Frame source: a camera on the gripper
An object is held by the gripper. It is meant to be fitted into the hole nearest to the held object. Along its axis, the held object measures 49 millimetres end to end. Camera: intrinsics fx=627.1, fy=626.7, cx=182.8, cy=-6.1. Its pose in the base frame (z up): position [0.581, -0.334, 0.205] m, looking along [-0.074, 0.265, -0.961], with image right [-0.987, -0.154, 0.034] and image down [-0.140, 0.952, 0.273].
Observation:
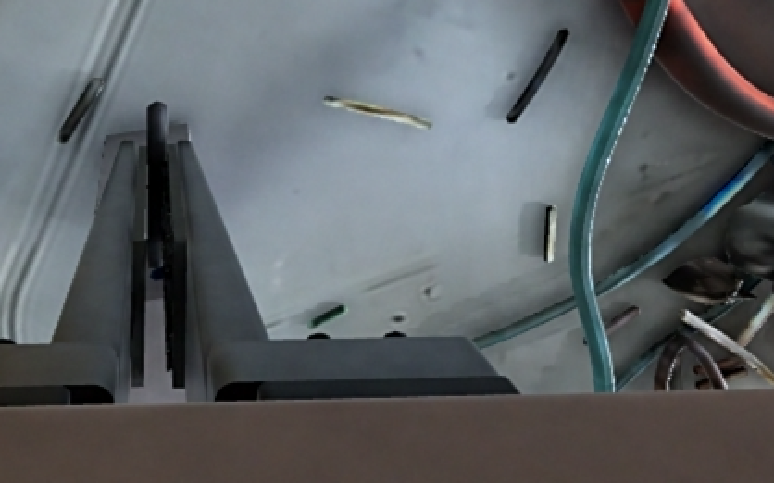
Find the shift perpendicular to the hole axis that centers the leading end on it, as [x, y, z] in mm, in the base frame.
[-2.1, -0.6, 0.2]
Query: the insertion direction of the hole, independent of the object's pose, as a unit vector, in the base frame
[-0.29, 0.96, 0.00]
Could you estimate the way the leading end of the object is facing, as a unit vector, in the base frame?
[-0.13, 0.98, -0.13]
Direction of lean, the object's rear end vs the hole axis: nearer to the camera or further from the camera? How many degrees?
Nearer, 9°
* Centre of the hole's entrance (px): (164, 271)
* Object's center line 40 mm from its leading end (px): (156, 134)
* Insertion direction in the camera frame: [0.14, 0.95, 0.28]
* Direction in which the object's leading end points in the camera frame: [-0.03, 0.92, 0.40]
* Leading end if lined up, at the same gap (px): (163, 268)
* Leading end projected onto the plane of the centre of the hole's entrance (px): (155, 272)
